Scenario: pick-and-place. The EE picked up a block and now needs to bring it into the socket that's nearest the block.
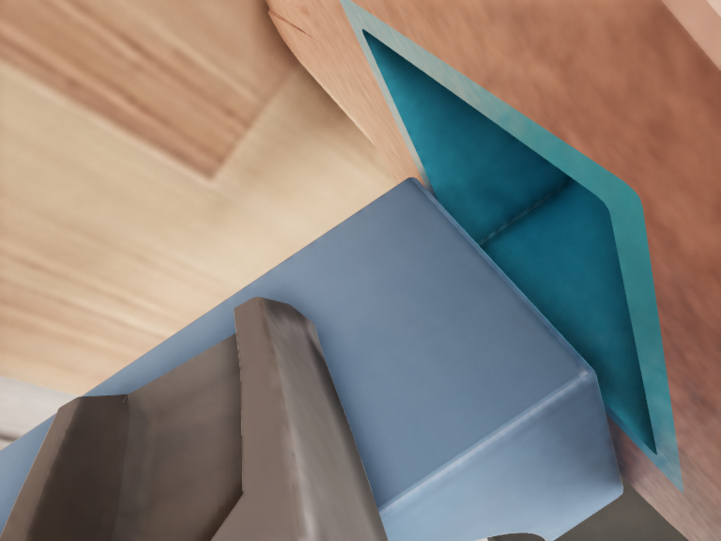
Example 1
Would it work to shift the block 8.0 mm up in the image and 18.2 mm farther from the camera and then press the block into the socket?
Not yet. That move goes the wrong way. Roll the block 4° counterclockwise, as seen from its rear end. Move the block 8.0 mm up in the image and 18.2 mm closer to the camera. Then slide it straight in.
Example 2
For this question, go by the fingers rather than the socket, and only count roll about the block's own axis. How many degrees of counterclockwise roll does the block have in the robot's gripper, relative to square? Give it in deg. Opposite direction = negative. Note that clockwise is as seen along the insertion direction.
-5
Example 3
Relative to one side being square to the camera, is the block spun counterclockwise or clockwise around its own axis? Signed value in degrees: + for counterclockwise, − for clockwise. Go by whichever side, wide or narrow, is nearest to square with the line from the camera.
30
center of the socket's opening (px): (507, 239)
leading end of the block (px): (521, 334)
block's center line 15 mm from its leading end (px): (406, 411)
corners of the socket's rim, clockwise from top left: (359, 26), (609, 204), (657, 457), (462, 254)
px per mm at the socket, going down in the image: 12.0
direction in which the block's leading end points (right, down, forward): [0.83, -0.56, 0.01]
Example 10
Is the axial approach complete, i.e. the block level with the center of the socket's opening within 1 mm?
yes
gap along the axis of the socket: 0.5 mm
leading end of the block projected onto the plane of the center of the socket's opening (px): (525, 331)
